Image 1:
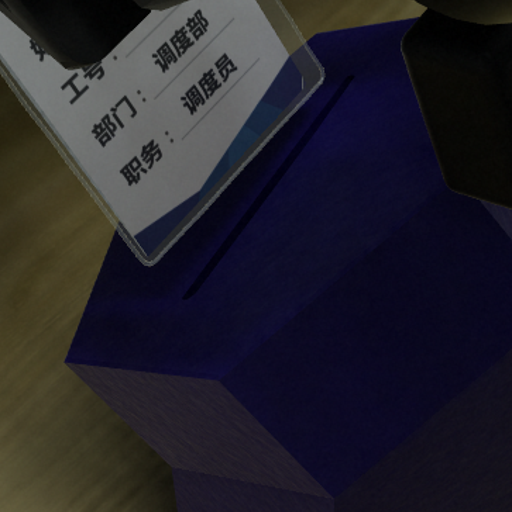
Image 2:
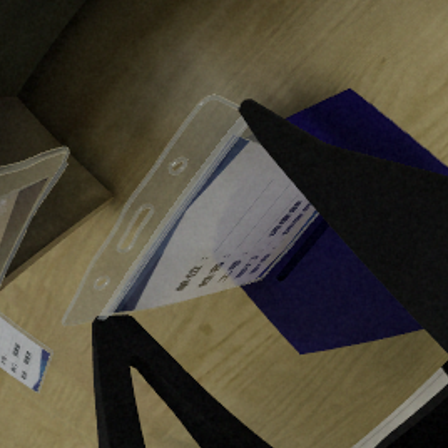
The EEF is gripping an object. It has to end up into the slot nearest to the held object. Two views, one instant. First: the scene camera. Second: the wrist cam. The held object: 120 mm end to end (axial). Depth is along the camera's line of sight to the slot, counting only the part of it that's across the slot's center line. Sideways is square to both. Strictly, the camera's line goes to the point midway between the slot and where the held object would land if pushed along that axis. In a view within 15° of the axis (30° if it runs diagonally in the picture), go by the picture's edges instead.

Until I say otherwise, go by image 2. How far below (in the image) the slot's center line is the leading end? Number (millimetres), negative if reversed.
-1.0
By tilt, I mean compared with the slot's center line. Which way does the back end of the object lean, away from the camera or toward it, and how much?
Toward the camera, 7 degrees.
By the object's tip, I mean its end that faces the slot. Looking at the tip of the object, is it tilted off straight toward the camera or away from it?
Away
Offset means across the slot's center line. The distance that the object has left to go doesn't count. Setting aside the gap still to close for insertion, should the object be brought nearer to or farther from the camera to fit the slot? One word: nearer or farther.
nearer
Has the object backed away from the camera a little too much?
Yes
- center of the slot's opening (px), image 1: x=272, y=182
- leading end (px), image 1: x=242, y=171
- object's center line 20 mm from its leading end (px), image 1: x=201, y=111
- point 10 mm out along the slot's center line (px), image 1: x=249, y=156
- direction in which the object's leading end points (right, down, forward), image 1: [0.49, 0.76, 0.43]
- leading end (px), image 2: x=308, y=226
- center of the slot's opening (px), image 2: x=322, y=227
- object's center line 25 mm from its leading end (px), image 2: x=286, y=226
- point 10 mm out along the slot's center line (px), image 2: x=313, y=227
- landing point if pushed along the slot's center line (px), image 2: x=314, y=225
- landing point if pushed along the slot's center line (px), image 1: x=259, y=190
